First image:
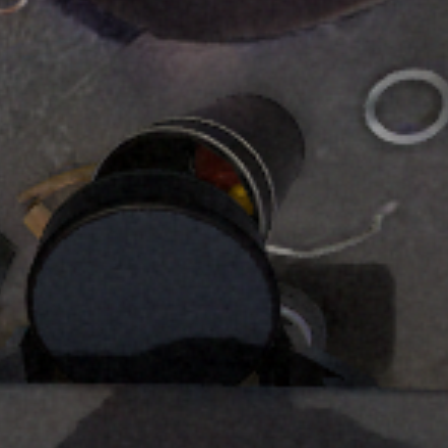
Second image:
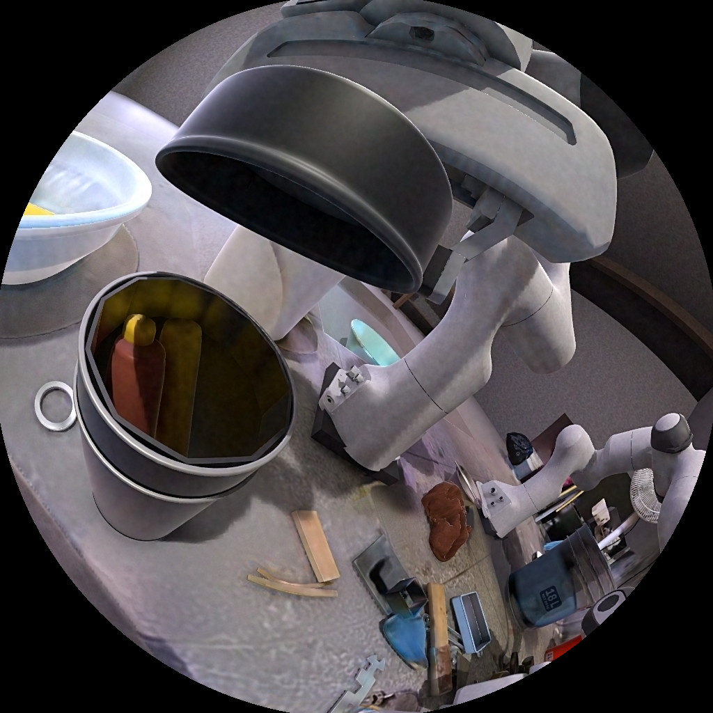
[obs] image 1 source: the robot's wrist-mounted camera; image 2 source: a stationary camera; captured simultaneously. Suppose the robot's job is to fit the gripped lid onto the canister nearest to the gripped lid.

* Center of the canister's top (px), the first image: (166, 217)
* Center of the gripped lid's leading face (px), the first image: (147, 275)
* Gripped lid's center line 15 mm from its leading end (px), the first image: (147, 300)
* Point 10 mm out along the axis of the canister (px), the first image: (158, 224)
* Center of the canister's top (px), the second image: (202, 349)
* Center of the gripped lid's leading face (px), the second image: (283, 229)
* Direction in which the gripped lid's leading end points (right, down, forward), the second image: [-0.46, 0.87, 0.15]
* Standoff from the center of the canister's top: 4.23 cm
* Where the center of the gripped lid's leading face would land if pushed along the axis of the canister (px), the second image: (209, 329)
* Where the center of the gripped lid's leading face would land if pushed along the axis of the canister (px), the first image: (181, 238)

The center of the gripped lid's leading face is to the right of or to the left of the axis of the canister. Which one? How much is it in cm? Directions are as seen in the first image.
0.76 cm right

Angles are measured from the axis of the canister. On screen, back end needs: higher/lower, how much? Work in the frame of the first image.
Higher, 7°

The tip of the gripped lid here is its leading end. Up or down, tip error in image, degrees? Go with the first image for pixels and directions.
Up 7°

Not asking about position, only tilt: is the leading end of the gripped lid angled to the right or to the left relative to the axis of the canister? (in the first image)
Left

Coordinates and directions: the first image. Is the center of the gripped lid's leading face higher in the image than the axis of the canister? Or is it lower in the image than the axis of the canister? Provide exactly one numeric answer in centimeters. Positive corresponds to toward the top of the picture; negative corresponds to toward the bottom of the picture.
-0.81

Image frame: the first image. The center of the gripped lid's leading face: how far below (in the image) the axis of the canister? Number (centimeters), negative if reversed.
+0.81

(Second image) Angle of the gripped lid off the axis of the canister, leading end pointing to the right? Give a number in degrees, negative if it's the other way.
+12

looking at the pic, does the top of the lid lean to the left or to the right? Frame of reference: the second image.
left
